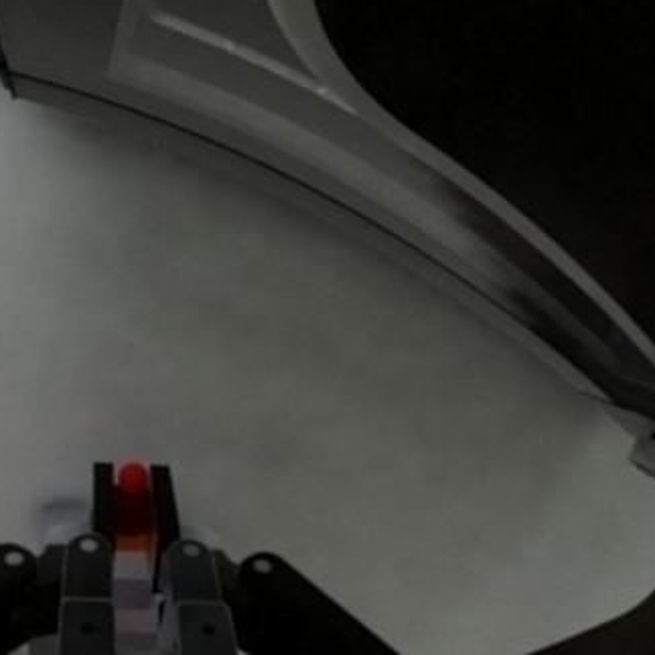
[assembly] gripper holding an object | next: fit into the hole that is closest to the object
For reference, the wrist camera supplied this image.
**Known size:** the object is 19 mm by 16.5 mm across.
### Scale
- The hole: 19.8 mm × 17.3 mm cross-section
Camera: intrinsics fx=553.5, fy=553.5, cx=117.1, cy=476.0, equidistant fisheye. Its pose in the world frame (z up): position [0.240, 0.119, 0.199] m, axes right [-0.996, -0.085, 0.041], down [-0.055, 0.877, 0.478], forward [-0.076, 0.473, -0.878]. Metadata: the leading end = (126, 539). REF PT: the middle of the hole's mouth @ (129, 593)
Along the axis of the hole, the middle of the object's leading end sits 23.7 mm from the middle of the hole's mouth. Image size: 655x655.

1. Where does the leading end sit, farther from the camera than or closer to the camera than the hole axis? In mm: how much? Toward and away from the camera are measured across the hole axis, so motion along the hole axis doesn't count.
0.2 mm farther

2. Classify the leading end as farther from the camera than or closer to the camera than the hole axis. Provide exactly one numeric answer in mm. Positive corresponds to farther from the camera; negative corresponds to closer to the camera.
0.2

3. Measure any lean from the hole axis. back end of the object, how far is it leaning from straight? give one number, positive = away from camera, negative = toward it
-7°

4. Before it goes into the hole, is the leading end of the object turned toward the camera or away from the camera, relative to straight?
away

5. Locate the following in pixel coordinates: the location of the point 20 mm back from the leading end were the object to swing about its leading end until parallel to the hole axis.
(131, 488)

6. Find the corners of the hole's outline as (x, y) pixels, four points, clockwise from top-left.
(101, 578), (153, 579), (158, 610), (102, 609)

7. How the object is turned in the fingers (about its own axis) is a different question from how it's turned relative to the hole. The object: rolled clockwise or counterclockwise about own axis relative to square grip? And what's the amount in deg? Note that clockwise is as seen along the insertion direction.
2 degrees counterclockwise

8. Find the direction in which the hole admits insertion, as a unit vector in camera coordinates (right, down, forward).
[-0.07, 0.88, 0.47]

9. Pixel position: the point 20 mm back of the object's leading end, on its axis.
(131, 492)

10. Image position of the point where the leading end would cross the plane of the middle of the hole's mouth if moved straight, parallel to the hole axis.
(121, 592)

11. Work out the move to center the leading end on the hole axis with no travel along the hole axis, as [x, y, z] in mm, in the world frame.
[-2.8, 0.0, 0.5]

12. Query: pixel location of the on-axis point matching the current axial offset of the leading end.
(134, 540)

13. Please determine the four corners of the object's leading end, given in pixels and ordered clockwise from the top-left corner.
(99, 524), (150, 525), (155, 555), (100, 554)

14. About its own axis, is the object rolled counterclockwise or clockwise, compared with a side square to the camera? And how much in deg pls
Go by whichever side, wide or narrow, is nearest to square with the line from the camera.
7 degrees counterclockwise

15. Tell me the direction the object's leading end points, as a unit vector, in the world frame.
[-0.02, 0.99, -0.12]

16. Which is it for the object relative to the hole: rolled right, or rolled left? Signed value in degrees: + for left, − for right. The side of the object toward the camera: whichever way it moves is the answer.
0

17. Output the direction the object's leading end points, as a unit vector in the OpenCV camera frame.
[-0.07, 0.82, 0.57]

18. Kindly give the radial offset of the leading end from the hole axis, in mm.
2.9
